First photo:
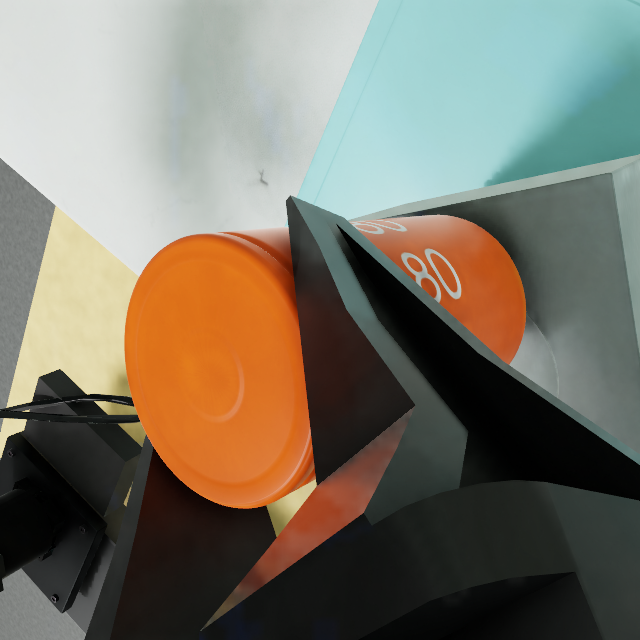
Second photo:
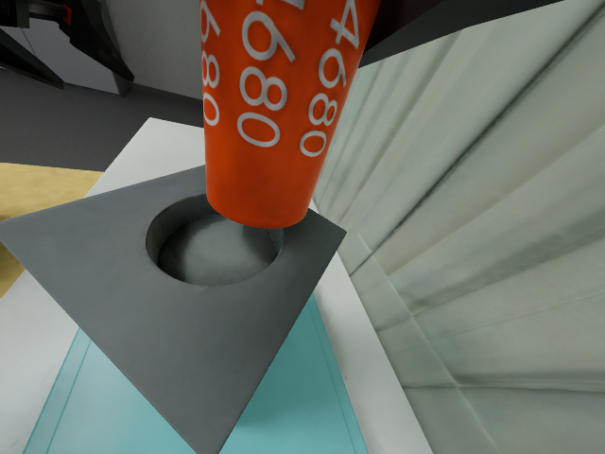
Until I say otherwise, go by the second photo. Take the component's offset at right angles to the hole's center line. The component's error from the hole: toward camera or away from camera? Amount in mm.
Away from camera, 15.2 mm.
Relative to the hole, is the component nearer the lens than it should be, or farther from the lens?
Farther
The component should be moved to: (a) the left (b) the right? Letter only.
a
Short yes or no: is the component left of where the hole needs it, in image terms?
No
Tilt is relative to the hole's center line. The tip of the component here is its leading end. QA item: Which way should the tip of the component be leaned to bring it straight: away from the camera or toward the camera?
The tip should be leaned 8° away from the camera.
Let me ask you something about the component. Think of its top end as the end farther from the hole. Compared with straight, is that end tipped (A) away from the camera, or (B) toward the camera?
A
